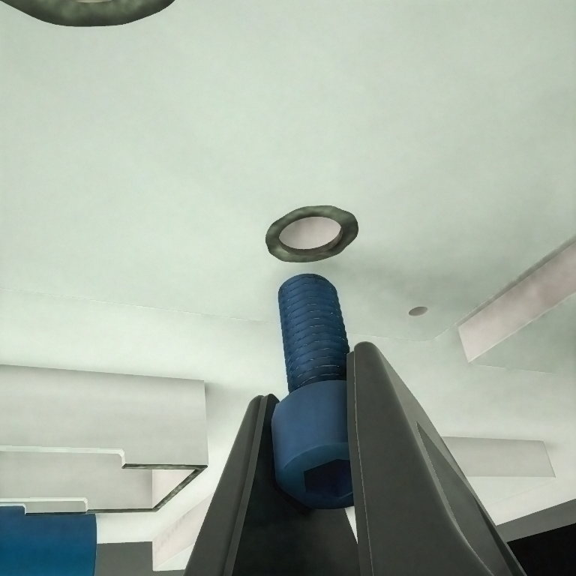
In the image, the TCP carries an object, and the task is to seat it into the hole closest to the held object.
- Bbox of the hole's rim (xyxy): [278, 216, 342, 255]
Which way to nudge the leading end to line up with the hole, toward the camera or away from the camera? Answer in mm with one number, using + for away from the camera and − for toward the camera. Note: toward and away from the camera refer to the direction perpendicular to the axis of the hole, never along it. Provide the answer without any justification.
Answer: -3
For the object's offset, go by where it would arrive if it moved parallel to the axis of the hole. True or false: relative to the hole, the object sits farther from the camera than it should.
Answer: True
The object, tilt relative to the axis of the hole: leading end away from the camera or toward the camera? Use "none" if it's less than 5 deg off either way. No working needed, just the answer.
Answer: Away
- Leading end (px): (307, 295)
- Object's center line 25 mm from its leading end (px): (333, 451)
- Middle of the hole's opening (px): (310, 236)
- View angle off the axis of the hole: 54.4 deg
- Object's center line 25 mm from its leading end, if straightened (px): (337, 480)
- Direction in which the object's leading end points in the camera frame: [-0.09, -0.65, 0.75]
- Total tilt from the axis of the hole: 17.4 deg
